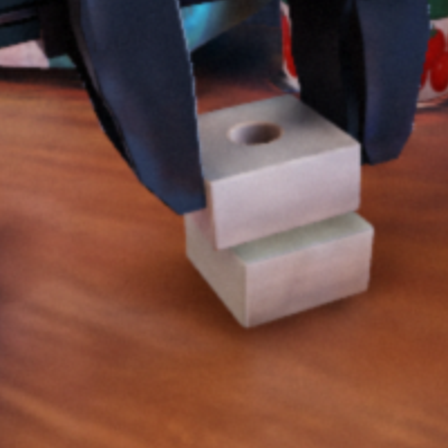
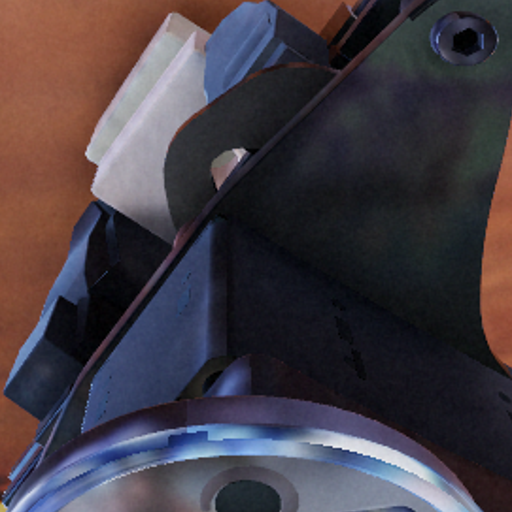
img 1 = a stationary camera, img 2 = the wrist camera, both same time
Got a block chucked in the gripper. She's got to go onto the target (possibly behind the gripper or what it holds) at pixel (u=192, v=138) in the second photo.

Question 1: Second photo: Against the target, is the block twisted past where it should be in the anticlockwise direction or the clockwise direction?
clockwise
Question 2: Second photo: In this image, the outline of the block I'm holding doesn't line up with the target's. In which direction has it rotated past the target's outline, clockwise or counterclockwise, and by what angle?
Clockwise, 3°.
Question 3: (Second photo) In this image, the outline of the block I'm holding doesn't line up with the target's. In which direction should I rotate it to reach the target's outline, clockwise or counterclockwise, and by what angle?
Counterclockwise, 3°.
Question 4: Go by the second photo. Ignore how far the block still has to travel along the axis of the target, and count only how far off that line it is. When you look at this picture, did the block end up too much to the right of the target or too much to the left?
right
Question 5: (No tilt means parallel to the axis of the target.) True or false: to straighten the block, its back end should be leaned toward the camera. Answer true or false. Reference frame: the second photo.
false
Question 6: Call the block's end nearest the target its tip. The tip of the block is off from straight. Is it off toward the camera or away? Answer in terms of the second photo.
away
